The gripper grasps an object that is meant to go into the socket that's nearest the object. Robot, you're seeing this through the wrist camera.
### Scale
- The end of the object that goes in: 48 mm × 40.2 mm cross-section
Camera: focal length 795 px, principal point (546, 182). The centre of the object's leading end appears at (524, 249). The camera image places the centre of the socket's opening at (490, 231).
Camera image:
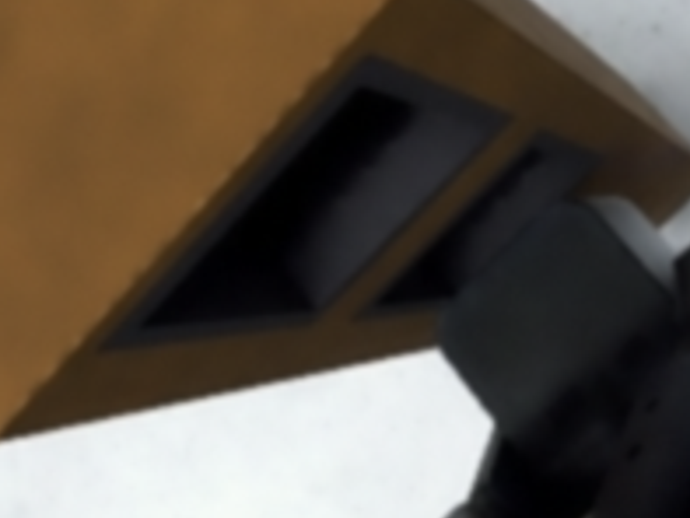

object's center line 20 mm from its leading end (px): (578, 313)
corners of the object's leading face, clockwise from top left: (430, 314), (557, 192), (605, 193), (499, 293)
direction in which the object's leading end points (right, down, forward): [-0.64, -0.74, 0.23]

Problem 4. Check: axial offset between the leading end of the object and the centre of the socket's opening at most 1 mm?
no
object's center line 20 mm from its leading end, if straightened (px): (578, 313)
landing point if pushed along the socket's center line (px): (508, 229)

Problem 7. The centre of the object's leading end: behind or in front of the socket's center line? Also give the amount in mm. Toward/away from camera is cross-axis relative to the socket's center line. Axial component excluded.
Hard to tell from this view: probably between 5 mm behind and 16 mm behind. A closer look or another angle would help.

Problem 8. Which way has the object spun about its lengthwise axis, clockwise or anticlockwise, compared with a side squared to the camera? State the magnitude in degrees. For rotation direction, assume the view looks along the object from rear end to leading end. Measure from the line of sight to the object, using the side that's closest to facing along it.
anticlockwise, 18 degrees

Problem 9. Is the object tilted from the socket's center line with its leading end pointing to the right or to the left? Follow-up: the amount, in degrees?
0 degrees

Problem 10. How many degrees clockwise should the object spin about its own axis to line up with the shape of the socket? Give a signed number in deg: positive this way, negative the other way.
2

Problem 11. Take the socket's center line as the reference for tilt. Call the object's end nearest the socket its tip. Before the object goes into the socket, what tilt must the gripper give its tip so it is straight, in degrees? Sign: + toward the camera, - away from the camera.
-4°
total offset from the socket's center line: 8 mm
